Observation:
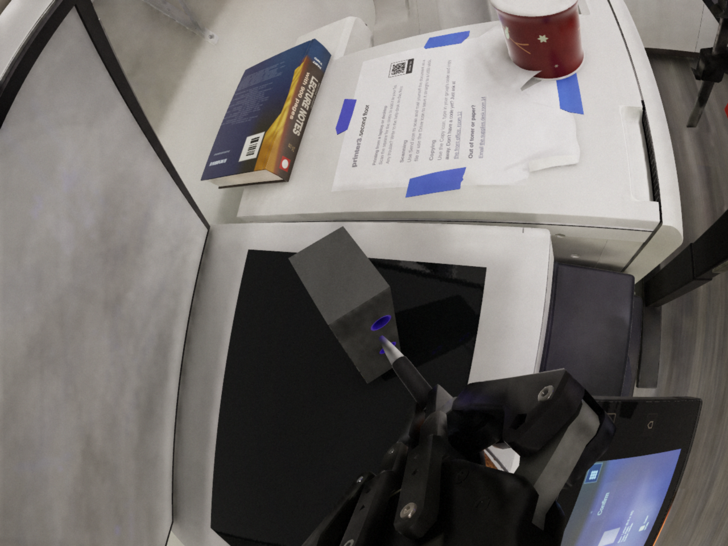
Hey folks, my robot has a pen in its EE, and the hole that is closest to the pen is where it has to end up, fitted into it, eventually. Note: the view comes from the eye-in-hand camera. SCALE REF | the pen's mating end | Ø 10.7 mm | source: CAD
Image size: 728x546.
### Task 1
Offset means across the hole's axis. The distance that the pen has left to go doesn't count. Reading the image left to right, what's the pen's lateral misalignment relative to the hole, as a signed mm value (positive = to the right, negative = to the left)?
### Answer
-5.0 mm

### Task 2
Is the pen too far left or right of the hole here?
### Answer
left

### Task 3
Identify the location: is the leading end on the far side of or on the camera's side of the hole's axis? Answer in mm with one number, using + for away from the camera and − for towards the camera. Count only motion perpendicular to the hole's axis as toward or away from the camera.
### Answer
2.4

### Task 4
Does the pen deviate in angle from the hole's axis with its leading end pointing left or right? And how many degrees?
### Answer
2° left
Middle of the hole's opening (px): (381, 322)
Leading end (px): (380, 337)
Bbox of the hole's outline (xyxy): [372, 316, 389, 329]
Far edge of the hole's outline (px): (383, 326)
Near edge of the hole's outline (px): (378, 319)
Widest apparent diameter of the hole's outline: 21 px
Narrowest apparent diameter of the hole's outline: 7 px
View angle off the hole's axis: 69°
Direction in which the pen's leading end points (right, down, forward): [-0.51, -0.63, 0.58]
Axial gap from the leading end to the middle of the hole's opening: 6.6 mm
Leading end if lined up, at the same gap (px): (387, 331)
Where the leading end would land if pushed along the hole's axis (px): (375, 328)
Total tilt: 6°
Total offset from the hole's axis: 5.6 mm
